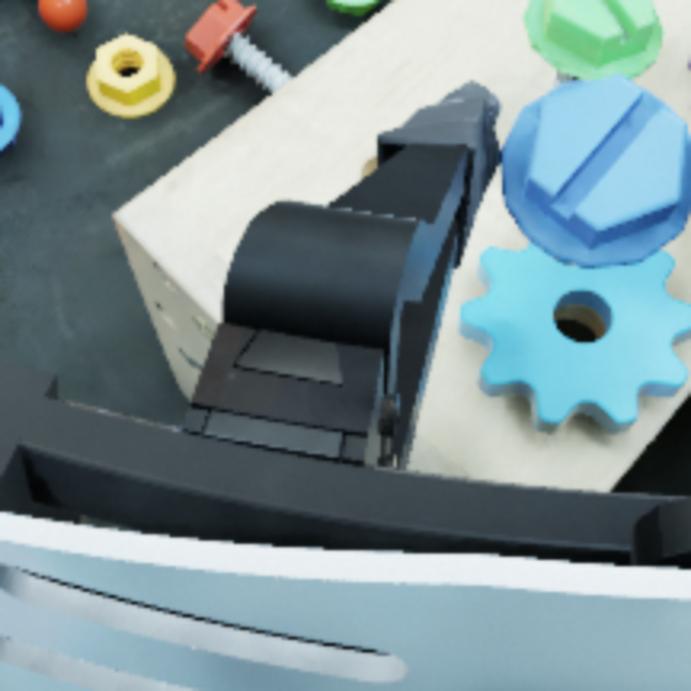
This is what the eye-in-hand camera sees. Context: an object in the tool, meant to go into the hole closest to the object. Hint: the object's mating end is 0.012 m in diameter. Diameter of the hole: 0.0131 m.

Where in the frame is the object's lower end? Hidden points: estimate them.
[572, 241]
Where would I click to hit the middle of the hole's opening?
[583, 316]
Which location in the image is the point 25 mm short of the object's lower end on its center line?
[586, 208]
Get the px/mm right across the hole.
4.5
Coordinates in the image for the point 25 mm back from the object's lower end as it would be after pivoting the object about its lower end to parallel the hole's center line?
[592, 181]
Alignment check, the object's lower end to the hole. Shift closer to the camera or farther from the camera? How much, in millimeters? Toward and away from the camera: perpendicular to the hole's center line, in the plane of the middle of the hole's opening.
1.9 mm closer
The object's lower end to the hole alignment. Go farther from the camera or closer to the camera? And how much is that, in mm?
1.9 mm closer
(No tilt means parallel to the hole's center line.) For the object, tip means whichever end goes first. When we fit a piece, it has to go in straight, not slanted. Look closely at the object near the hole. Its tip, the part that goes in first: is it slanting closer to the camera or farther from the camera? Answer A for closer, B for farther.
B
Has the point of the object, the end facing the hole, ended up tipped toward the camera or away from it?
Away from it
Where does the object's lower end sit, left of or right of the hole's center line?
Left
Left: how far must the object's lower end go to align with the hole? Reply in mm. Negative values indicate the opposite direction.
-7.8
